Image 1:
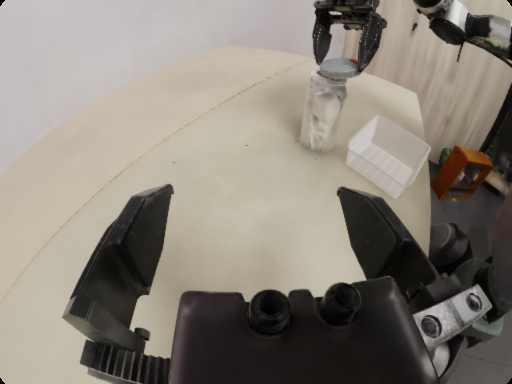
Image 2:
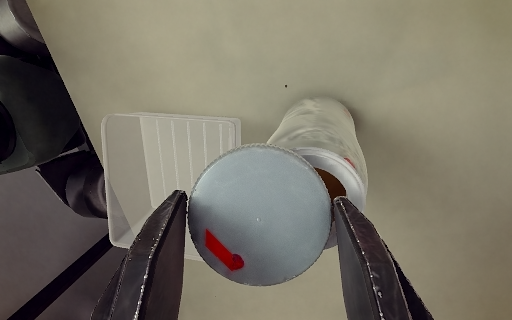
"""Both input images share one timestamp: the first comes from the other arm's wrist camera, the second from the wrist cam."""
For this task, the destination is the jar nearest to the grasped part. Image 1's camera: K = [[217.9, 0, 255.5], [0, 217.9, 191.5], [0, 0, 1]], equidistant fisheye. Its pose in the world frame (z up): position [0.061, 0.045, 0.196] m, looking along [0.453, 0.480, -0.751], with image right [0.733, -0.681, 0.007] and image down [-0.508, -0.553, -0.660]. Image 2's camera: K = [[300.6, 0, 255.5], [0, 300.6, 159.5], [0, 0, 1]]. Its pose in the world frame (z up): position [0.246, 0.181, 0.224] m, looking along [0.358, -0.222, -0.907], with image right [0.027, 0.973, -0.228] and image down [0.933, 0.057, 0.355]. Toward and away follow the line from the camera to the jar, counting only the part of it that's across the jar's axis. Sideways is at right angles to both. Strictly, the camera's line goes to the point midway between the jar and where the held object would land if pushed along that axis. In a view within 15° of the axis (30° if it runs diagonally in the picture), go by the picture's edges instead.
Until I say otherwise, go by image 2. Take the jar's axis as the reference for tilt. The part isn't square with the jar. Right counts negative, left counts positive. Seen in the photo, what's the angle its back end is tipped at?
-6°
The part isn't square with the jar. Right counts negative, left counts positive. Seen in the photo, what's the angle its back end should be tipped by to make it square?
6°
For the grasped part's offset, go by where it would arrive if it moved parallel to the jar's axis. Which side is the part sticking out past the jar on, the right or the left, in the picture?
left
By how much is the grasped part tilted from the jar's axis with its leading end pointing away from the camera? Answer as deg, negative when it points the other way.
+16
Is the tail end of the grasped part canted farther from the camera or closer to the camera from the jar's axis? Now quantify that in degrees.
16° closer
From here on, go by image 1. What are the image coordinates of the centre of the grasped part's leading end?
[341, 70]
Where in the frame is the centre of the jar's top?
[329, 74]
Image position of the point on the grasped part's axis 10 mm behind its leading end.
[340, 63]
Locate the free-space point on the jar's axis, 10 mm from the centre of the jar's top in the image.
[330, 67]
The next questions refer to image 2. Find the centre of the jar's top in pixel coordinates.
[304, 206]
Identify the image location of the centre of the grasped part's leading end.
[259, 211]
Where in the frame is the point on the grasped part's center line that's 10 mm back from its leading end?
[258, 220]
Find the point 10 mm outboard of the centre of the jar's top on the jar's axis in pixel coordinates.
[302, 219]
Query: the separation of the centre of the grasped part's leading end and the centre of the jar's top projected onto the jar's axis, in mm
10.5
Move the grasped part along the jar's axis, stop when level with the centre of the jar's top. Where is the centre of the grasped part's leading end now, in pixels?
[265, 198]
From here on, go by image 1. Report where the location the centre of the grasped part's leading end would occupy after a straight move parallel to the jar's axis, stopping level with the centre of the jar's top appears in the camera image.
[339, 78]
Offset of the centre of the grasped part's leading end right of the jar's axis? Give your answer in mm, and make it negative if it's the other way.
+13.2
